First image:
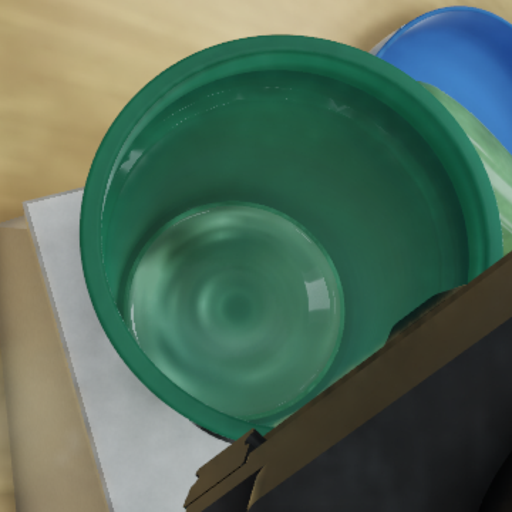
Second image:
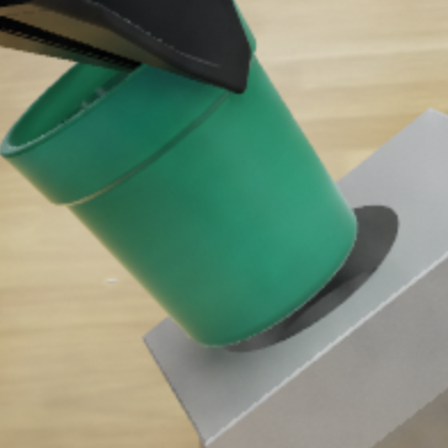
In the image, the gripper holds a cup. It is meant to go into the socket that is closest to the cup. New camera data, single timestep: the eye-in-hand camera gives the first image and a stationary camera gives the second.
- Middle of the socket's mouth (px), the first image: (269, 323)
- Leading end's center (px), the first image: (237, 308)
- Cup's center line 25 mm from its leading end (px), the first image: (252, 289)
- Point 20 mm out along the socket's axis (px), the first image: (285, 312)
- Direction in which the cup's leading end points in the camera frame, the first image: [-0.26, 0.27, 0.93]
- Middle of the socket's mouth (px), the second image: (304, 277)
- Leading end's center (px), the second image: (278, 284)
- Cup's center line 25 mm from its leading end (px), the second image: (227, 218)
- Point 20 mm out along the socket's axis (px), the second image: (264, 224)
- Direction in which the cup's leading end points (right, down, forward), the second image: [0.61, 0.73, 0.31]
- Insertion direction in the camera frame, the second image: [0.60, 0.72, 0.34]
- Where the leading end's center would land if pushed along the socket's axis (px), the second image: (279, 286)
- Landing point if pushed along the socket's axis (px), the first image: (236, 309)
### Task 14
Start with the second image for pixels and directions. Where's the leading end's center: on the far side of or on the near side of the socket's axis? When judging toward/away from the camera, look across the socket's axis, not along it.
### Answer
Far side
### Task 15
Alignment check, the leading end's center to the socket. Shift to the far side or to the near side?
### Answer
Near side
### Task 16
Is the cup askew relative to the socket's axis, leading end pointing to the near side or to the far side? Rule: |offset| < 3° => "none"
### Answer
none
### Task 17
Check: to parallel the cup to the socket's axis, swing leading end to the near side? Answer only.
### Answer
No
